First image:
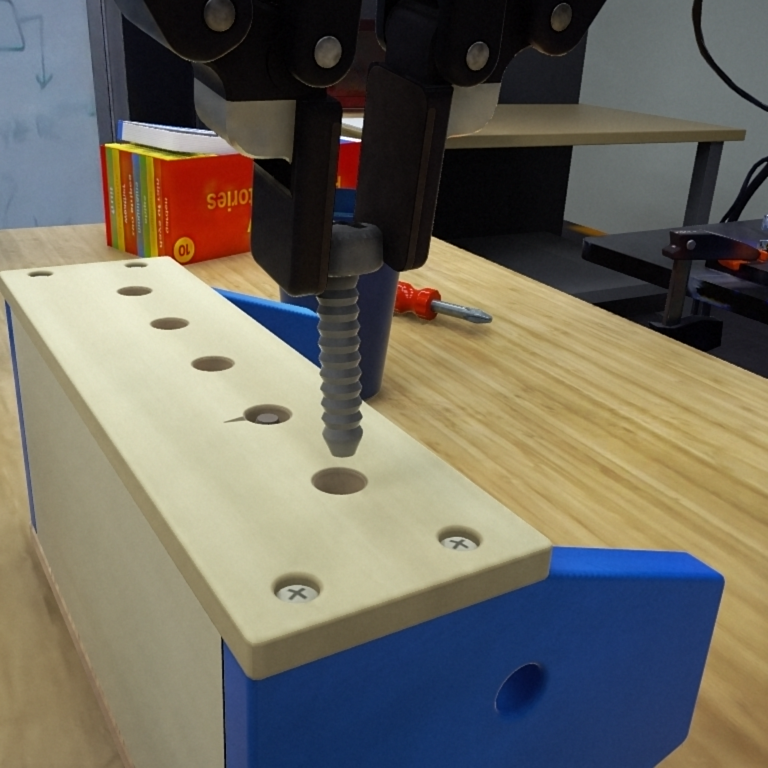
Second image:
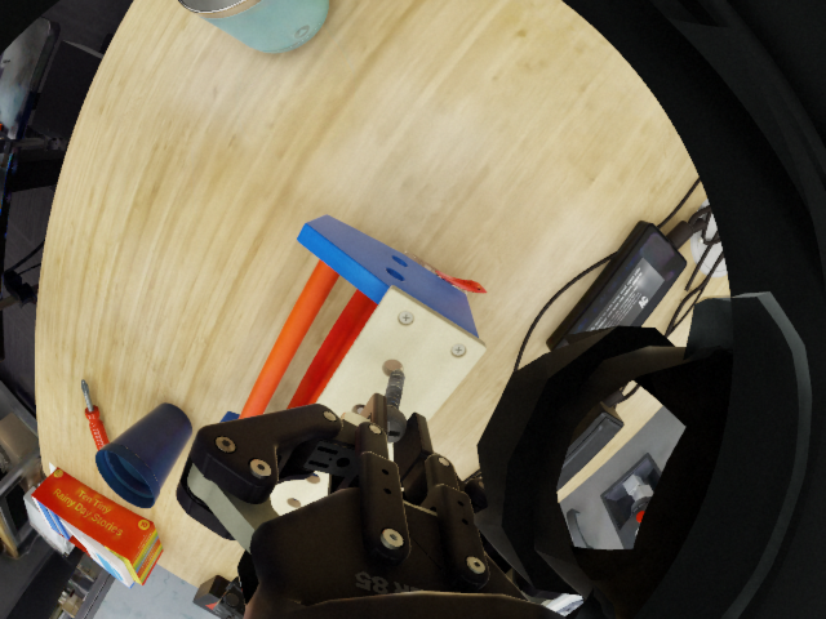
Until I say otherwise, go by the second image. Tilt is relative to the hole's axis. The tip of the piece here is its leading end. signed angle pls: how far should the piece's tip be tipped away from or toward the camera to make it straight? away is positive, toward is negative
+7°
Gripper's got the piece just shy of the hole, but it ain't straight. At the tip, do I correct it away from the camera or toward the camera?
Away
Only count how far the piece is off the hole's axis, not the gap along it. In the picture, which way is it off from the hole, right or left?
right
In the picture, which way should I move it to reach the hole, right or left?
left
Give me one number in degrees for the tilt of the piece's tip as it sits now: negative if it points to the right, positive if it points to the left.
-2°
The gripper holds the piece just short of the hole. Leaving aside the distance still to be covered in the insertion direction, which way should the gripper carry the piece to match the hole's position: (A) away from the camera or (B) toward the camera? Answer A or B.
A
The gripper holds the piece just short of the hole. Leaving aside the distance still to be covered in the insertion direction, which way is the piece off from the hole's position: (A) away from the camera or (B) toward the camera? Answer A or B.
B
